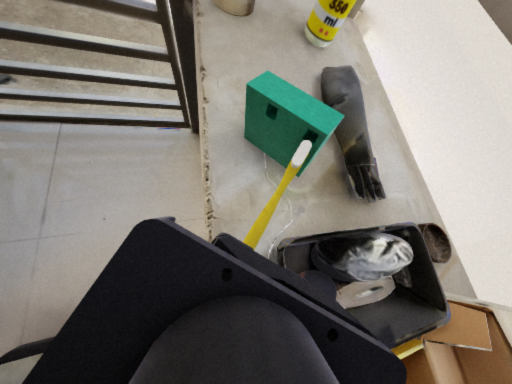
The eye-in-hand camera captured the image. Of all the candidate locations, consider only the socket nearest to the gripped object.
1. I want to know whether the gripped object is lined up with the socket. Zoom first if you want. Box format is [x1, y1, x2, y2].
[250, 80, 350, 180]
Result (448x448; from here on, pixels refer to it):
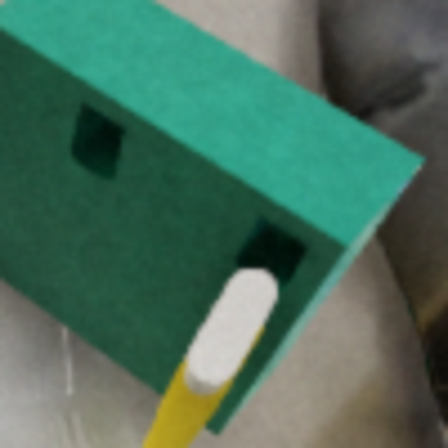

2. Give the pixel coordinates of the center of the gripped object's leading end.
(256, 285)

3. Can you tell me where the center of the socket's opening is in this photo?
(268, 257)

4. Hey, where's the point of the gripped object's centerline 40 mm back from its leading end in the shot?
(173, 429)

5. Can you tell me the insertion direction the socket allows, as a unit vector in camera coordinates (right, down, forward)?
[0.64, -0.67, 0.38]

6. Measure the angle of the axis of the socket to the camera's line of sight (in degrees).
41°

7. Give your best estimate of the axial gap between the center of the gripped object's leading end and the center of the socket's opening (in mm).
8 mm

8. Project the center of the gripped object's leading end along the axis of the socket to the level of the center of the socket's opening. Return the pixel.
(273, 267)

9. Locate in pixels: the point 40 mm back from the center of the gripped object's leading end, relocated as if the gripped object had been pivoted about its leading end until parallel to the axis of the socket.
(157, 392)

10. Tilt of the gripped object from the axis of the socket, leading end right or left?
left

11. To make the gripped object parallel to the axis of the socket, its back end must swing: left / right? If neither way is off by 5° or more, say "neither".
left

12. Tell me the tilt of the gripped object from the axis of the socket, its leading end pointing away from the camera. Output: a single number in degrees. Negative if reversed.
-12

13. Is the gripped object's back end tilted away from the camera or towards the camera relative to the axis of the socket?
away

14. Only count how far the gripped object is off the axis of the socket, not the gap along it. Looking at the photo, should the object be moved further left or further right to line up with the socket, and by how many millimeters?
Further left, 2 mm

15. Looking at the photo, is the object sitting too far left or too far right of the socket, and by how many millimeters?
Too far right, 2 mm
